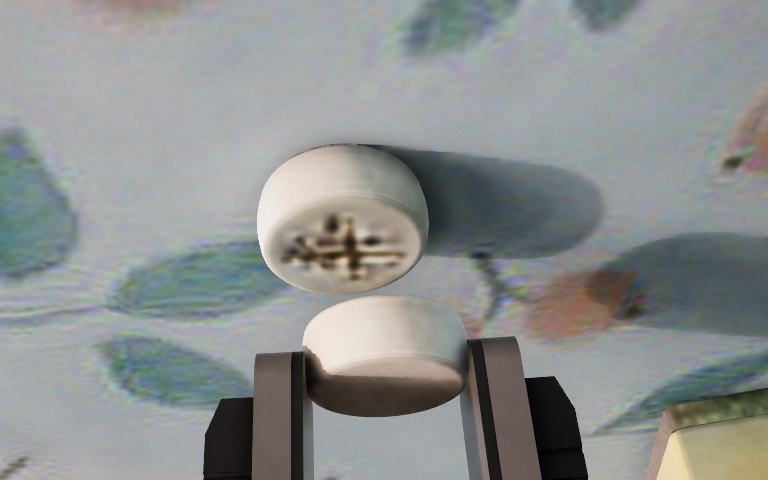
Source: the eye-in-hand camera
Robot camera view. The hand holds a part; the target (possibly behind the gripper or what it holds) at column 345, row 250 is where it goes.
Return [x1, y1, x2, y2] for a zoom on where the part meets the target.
[200, 110, 570, 480]
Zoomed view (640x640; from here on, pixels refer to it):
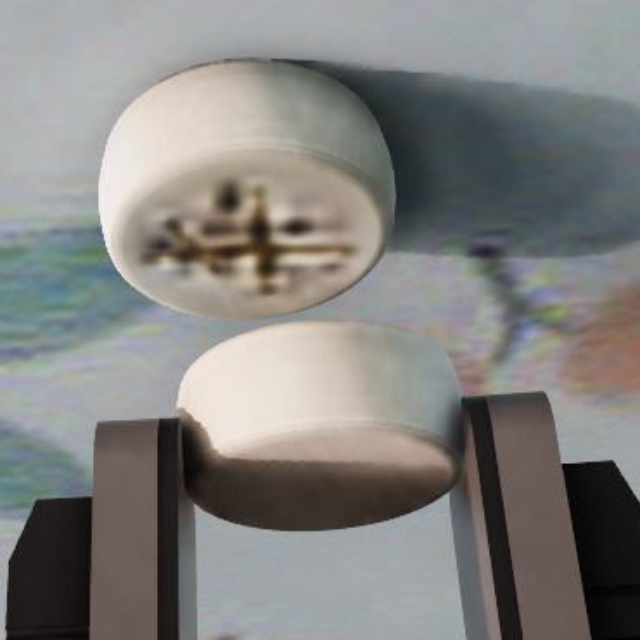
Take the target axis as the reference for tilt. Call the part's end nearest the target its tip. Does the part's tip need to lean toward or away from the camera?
It needs to lean away from the camera.
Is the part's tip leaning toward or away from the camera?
It's leaning toward the camera.
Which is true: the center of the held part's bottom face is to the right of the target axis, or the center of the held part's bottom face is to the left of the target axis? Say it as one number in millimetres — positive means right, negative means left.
+5
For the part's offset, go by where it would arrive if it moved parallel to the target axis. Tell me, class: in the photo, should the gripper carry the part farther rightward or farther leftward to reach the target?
It should carry it farther leftward.
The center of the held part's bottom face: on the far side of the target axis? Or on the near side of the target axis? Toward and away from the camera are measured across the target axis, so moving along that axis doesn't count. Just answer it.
Far side
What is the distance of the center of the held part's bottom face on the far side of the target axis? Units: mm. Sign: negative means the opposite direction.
+13
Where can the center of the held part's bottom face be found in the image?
(317,376)
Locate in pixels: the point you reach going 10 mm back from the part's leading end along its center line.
(325,484)
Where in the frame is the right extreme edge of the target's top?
(395,230)
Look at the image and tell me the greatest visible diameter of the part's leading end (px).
277
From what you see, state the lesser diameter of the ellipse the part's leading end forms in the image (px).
119
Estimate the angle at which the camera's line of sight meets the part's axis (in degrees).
65
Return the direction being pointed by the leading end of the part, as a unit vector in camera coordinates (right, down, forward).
[-0.07, -0.86, 0.51]
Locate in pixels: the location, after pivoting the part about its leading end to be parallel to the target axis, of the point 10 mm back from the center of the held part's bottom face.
(327,478)
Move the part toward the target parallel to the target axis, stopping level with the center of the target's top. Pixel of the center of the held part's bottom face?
(312,326)
